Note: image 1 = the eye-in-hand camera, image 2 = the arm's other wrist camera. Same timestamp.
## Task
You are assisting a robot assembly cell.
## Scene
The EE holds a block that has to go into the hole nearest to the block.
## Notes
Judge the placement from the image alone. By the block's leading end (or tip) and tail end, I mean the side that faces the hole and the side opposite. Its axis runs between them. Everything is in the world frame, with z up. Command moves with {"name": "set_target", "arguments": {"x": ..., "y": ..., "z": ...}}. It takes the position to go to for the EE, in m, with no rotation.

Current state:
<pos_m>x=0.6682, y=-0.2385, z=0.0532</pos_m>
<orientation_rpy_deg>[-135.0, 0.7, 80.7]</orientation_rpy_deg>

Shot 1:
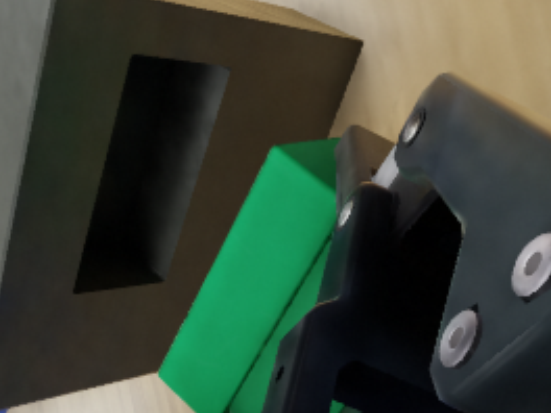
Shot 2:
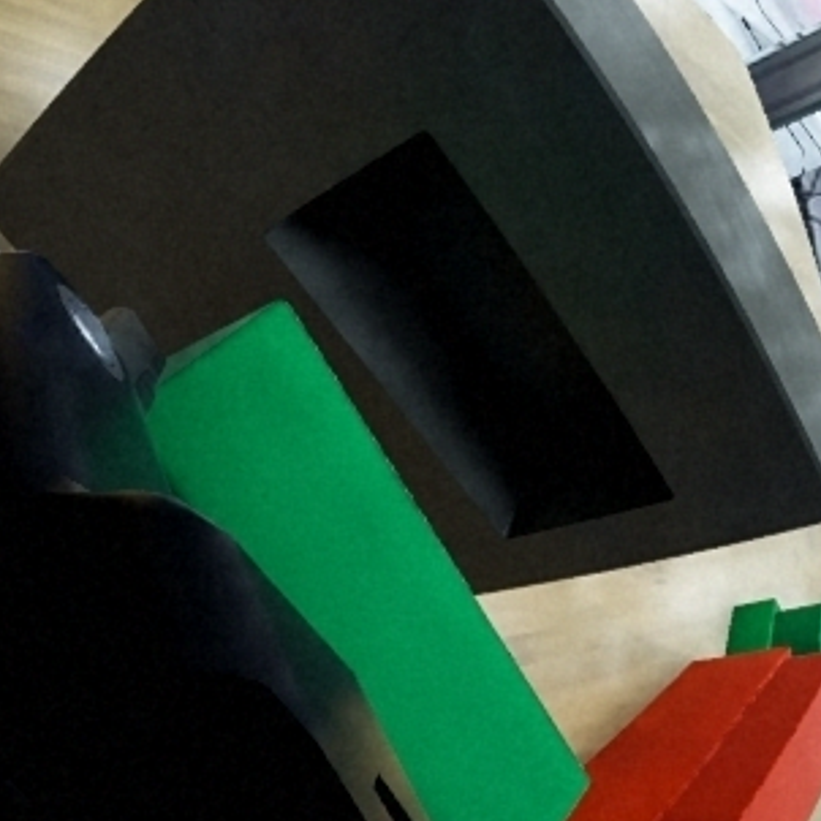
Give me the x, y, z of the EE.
x=0.6682, y=-0.2385, z=0.0532

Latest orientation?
[-135.0, 0.7, 80.7]
